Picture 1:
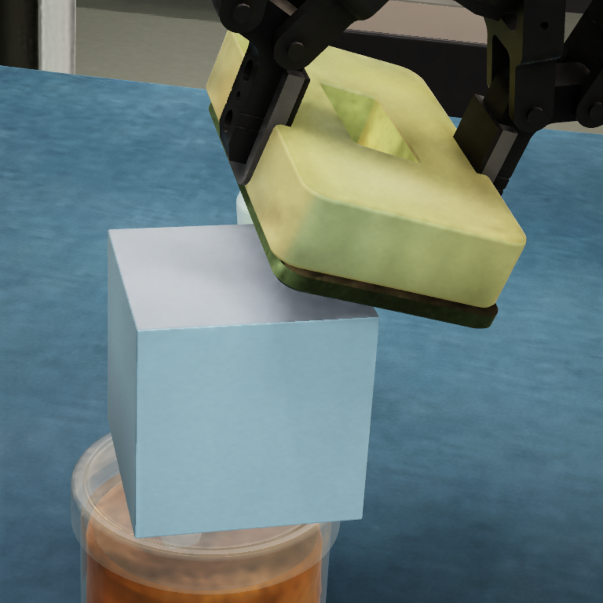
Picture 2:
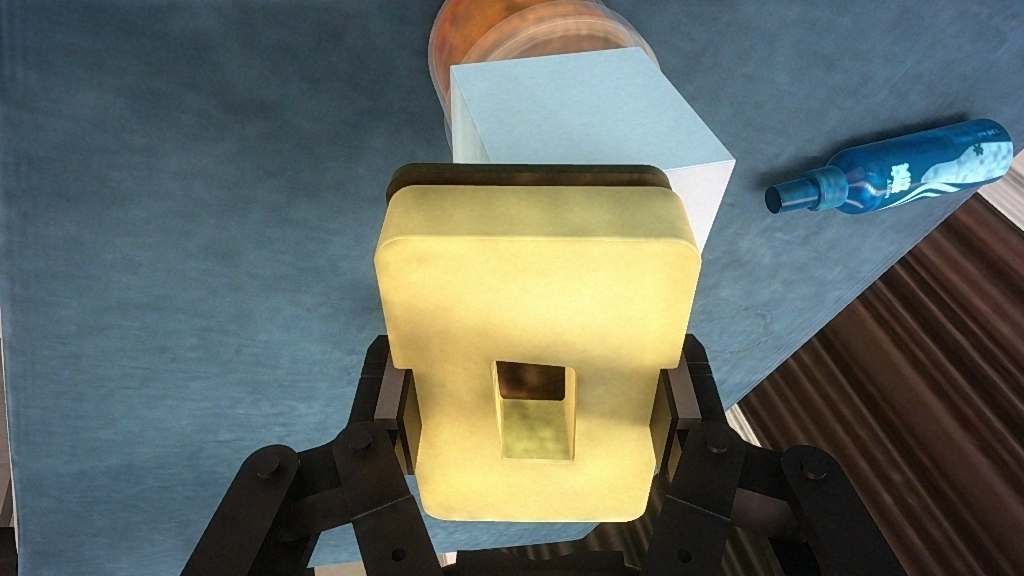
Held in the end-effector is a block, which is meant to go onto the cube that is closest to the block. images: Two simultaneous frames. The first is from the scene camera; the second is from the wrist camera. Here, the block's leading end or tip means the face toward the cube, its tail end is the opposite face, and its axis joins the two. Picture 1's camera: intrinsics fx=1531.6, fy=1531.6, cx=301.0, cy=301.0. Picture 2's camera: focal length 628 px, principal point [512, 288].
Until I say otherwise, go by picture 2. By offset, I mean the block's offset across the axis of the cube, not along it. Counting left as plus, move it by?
-29 mm
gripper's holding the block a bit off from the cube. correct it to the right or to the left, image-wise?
to the right
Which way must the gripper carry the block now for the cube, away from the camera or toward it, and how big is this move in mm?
Away from the camera, 10 mm.
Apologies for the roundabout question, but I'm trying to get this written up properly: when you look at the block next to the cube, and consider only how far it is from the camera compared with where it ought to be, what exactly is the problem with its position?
It's too close to the camera
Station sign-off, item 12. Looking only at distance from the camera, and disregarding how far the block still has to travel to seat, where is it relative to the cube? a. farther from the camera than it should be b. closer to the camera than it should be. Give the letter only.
b
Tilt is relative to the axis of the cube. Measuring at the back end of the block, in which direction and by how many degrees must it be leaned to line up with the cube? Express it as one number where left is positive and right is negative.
-13°
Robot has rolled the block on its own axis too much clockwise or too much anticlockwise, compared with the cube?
anticlockwise
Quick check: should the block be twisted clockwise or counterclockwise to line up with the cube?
clockwise
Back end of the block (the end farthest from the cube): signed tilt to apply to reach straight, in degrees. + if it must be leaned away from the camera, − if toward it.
14°
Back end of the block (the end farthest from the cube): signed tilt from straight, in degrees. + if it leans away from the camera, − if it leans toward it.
-14°
